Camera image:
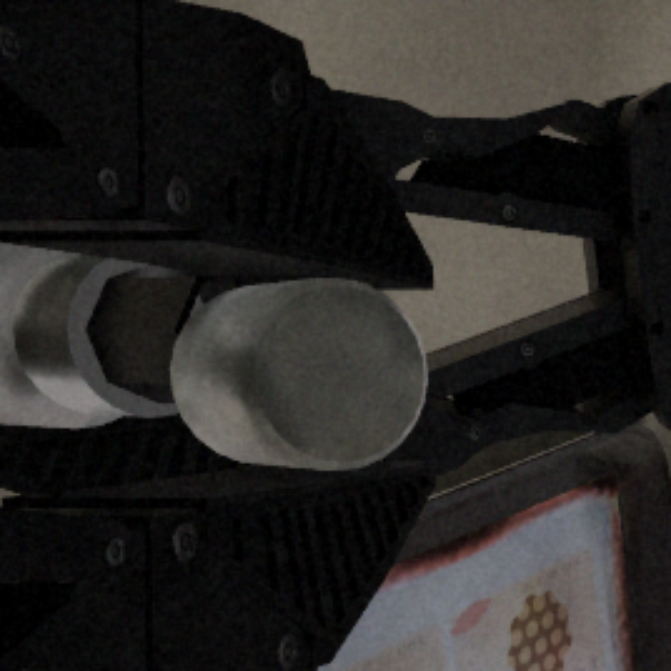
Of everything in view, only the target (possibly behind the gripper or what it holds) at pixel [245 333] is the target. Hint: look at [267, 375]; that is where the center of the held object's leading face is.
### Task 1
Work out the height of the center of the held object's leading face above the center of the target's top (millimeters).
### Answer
5.2 mm
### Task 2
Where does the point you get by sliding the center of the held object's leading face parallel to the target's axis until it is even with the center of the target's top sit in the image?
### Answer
[246, 374]
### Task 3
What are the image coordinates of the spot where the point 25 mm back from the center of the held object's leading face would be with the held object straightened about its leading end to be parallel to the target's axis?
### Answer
[375, 378]
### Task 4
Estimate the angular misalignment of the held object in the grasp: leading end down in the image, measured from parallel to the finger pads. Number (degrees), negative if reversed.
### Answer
0
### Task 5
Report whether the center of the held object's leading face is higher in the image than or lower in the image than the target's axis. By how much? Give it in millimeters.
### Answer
Lower, 7.1 mm
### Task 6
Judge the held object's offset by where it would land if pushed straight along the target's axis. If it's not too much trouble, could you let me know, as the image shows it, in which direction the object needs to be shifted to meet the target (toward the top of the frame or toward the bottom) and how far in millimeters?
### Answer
Toward the top of the frame, 7.1 mm
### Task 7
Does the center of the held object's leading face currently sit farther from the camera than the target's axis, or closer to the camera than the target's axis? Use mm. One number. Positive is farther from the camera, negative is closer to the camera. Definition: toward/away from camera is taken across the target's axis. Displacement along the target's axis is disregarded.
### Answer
+0.1
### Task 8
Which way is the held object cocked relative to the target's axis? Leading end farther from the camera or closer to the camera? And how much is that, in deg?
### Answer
Farther, 13°
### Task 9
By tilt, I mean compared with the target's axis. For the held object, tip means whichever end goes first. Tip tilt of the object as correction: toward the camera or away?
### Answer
As correction, the tip should be tilted 13° toward the camera.
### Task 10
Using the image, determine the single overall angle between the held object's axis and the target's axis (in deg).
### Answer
13°
